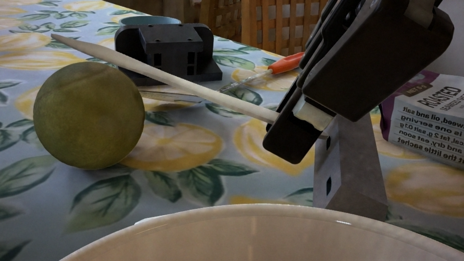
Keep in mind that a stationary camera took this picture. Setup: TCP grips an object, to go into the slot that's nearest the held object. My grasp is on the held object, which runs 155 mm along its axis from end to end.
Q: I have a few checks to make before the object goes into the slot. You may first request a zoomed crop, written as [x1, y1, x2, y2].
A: [260, 80, 360, 180]
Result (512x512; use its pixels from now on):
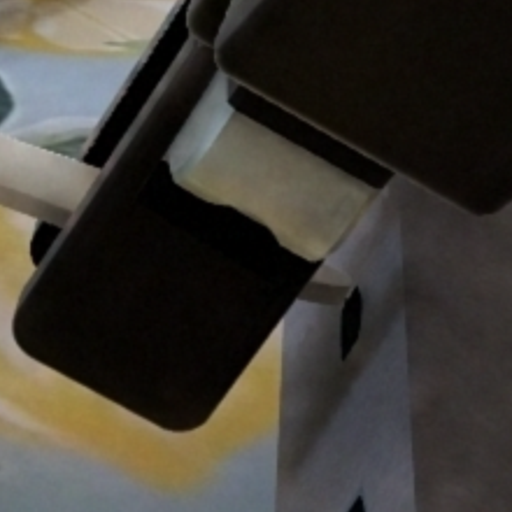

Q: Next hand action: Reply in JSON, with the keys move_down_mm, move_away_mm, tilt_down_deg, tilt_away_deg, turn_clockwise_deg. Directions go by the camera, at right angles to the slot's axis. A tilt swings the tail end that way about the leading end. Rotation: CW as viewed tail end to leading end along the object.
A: {"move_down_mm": 2.4, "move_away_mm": 0.9, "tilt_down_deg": -4, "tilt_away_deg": -3, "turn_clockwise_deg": 0}
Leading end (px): (346, 292)
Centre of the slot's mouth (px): (351, 320)
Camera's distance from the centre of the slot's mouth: 23.8 cm
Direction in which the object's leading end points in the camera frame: [0.94, 0.35, -0.03]
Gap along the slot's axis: 0.002 m
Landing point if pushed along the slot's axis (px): (363, 299)
